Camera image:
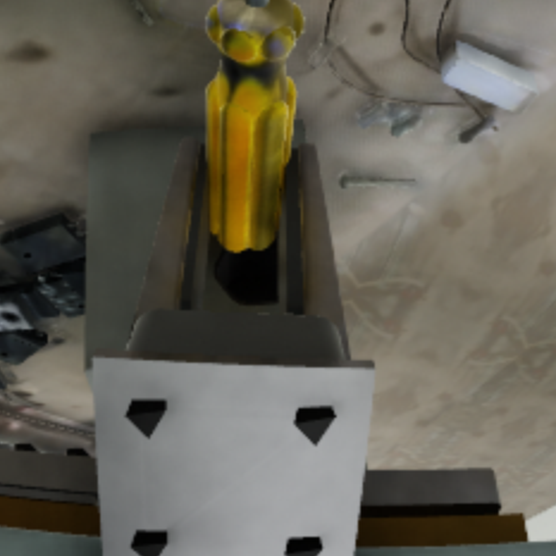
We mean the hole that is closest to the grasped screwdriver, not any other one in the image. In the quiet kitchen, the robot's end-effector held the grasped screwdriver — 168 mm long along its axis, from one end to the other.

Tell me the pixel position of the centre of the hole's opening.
[257, 269]

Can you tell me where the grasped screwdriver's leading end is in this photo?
[244, 228]

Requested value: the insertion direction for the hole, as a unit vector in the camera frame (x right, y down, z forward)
[-0.03, 0.62, 0.78]

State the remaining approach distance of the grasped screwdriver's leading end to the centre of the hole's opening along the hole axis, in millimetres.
9.2 mm

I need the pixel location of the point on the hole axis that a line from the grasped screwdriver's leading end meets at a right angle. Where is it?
[258, 248]

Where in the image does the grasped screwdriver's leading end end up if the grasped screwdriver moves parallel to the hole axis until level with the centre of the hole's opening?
[243, 249]

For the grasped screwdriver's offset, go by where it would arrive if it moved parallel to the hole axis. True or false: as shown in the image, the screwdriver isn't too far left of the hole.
False

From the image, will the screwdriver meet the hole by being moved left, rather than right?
No

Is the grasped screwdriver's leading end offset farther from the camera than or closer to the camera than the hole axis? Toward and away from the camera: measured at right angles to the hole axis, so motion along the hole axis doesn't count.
Farther

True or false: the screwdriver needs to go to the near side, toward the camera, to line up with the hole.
True

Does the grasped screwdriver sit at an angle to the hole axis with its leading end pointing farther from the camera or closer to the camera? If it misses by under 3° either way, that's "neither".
neither
